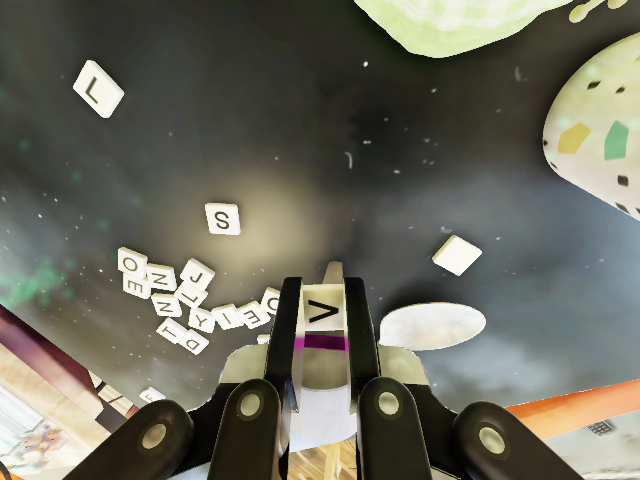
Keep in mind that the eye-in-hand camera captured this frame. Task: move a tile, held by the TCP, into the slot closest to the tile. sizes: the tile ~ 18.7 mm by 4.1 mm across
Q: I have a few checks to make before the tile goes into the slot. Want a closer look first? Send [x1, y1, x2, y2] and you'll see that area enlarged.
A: [260, 270, 360, 370]
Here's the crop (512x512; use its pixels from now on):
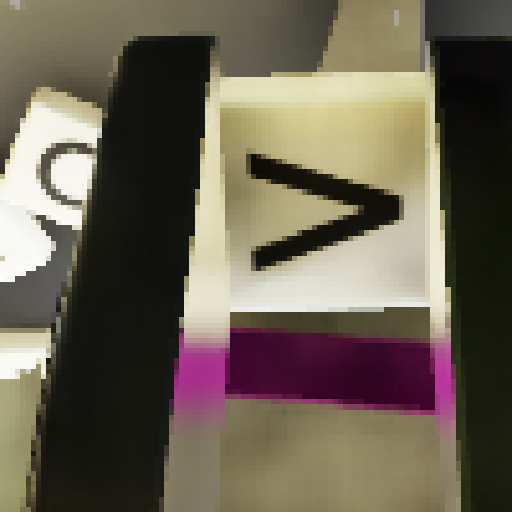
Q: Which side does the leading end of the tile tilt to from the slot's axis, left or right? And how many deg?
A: left, 0.8 degrees
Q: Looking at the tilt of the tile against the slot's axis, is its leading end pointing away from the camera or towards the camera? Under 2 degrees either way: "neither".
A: towards
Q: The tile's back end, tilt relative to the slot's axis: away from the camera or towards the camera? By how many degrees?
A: away, 7.1 degrees
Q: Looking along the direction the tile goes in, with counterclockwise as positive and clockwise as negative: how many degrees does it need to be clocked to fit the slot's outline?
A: -9.0°
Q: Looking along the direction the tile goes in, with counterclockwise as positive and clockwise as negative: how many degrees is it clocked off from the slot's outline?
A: 9.0°
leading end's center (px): [326, 297]
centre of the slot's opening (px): [322, 368]
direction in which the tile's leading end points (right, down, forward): [0.03, 0.94, 0.33]
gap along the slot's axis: 7.0 mm
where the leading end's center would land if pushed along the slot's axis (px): [329, 363]
